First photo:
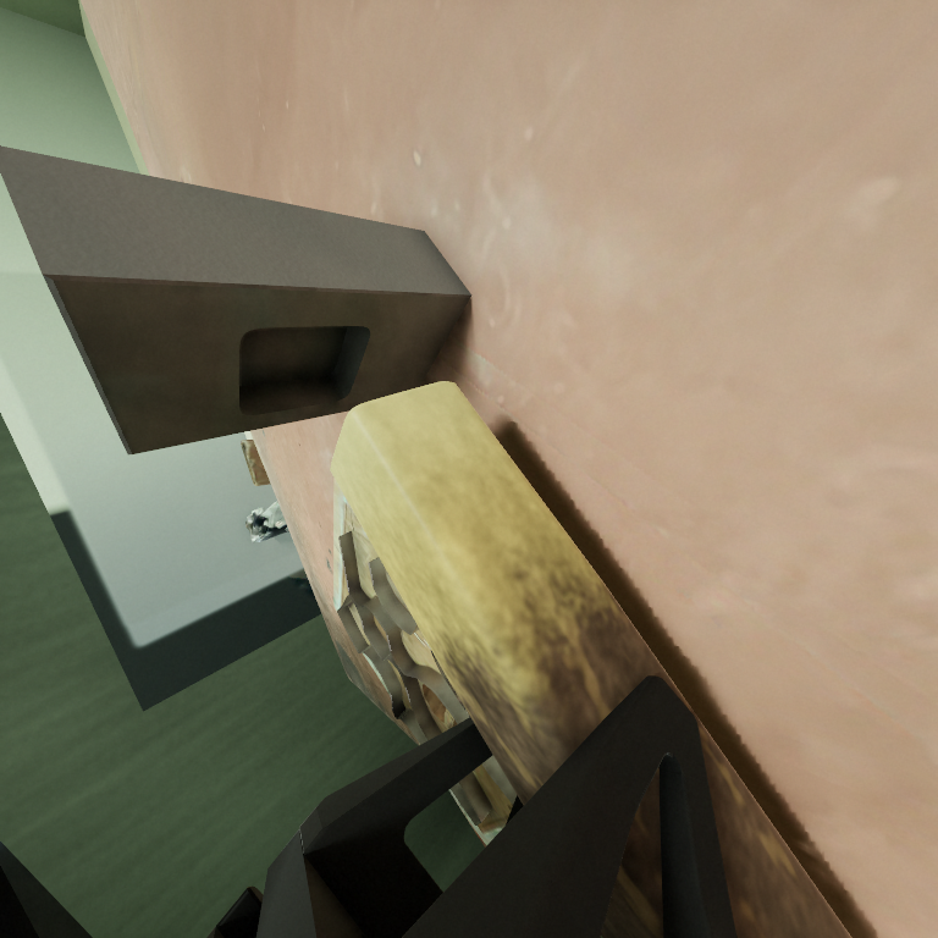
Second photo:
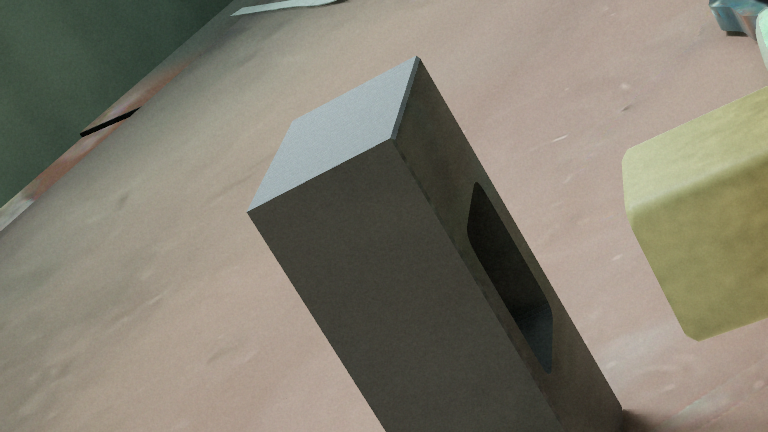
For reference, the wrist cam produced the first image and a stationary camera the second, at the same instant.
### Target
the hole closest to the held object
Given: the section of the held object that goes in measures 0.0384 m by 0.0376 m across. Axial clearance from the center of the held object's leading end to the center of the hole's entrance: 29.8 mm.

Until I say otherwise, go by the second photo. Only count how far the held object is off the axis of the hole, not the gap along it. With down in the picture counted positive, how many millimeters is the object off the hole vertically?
7.9 mm
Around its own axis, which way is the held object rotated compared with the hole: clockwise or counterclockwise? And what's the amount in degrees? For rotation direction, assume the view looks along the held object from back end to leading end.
4 deg counterclockwise
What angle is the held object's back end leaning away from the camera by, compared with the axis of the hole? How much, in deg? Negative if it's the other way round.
-1
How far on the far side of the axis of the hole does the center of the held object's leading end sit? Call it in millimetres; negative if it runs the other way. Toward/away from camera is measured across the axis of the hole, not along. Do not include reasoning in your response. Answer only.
12.0
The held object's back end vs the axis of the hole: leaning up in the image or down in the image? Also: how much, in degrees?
3 deg down
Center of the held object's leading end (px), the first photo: (388, 422)
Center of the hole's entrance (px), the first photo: (306, 372)
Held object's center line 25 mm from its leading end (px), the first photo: (430, 487)
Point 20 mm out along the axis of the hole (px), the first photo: (334, 420)
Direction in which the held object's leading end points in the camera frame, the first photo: [-0.55, -0.82, 0.14]
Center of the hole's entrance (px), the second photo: (512, 275)
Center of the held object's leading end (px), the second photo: (652, 247)
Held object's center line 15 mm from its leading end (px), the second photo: (714, 222)
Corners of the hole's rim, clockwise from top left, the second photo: (475, 174), (553, 308), (551, 383), (465, 237)
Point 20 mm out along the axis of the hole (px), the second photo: (590, 237)
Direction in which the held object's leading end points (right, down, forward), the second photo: [-0.88, 0.38, 0.29]
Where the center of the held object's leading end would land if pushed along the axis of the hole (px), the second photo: (536, 301)
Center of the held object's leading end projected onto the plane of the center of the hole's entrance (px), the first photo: (344, 351)
